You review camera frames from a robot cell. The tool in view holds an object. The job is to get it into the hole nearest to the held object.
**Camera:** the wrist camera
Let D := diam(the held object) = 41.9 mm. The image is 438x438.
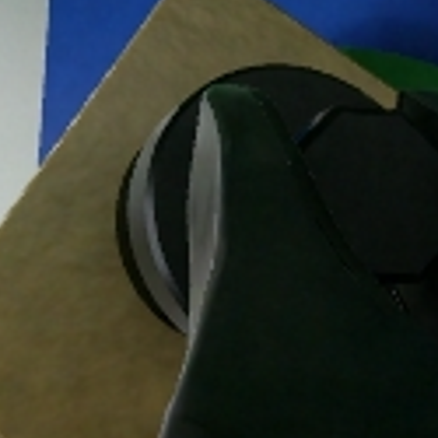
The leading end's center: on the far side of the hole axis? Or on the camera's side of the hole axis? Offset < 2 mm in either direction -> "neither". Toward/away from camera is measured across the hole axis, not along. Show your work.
Leading end at [261, 219], hole at [227, 226]
Gap along the axis ≈ 32.7 mm
Pushed straight in, it lands at [204, 226]
Its miss has a component of 22.3 px towards the camera
Scale that way ≈ 5.17 px/mm
Offset = 22.3 / 5.17 = 4.3 mm
Answer: camera's side
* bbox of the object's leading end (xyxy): [127, 85, 395, 368]
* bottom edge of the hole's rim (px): [250, 348]
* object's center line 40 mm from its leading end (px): [367, 193]
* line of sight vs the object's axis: 18 deg
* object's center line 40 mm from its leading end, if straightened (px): [375, 204]
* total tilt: 2 deg
